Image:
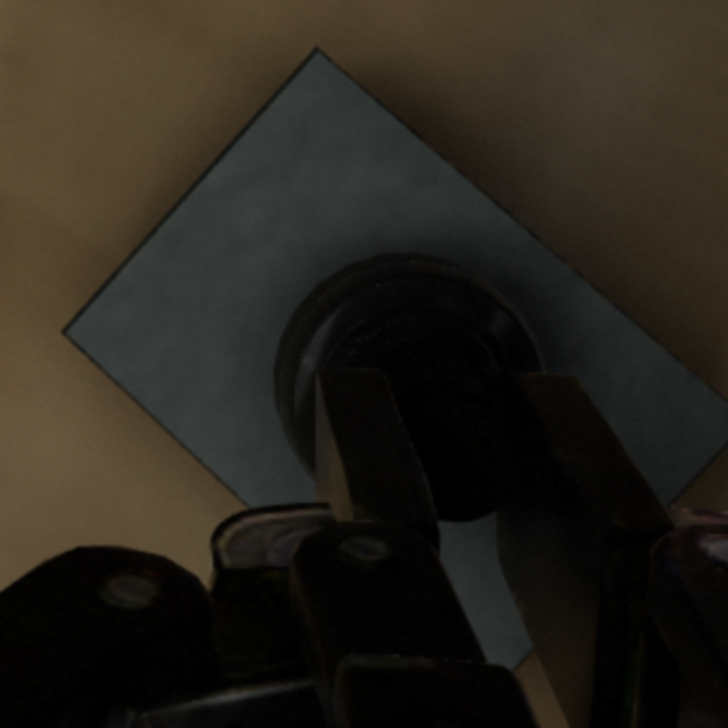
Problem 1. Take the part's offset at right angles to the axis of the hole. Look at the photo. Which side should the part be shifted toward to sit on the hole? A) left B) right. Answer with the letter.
B
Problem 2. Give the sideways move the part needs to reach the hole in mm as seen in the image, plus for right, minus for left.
+1.0 mm
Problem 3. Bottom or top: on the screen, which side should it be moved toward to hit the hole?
bottom
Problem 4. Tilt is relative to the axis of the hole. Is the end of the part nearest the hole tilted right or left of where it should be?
left
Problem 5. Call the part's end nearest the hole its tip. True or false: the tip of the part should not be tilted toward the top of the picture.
True
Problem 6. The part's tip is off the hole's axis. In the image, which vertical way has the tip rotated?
Up
